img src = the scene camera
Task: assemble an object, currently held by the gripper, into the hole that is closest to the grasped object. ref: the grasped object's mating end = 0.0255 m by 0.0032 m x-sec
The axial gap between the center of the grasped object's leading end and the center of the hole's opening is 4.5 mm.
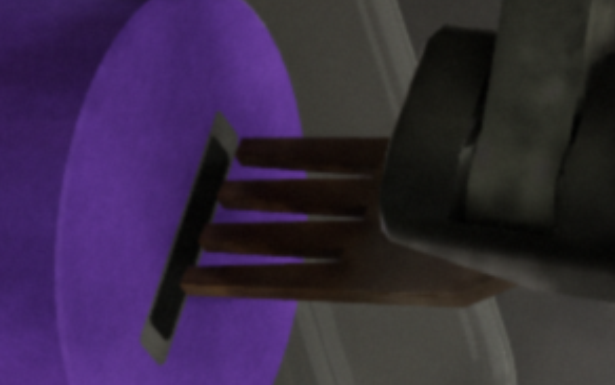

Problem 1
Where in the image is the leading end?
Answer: [213, 215]
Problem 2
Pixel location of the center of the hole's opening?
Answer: [190, 238]
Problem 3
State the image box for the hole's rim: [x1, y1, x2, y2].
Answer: [148, 133, 231, 344]
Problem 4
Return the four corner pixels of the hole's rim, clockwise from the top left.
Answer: [212, 133], [231, 157], [168, 344], [148, 321]
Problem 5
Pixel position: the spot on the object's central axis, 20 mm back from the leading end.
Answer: [341, 218]
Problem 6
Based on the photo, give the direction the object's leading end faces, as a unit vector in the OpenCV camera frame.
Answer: [-0.81, -0.05, 0.59]
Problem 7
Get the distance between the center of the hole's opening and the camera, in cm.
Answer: 56.1 cm
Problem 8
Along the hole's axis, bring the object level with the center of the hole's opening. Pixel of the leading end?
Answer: [183, 213]
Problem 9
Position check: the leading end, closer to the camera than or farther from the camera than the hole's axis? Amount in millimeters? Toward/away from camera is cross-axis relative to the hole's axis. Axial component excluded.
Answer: closer, 3 mm
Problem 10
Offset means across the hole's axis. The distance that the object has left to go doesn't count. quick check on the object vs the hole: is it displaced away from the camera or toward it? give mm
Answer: toward the camera, 3 mm
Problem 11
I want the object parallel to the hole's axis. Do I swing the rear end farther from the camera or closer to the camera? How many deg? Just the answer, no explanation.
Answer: farther, 5.4°
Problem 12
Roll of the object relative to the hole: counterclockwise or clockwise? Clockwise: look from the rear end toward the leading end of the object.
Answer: clockwise
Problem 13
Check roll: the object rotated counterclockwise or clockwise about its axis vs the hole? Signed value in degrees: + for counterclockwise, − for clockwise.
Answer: -7.4
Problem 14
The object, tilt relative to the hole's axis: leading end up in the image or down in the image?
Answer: down
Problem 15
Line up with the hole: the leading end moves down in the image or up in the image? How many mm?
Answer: down, 3 mm
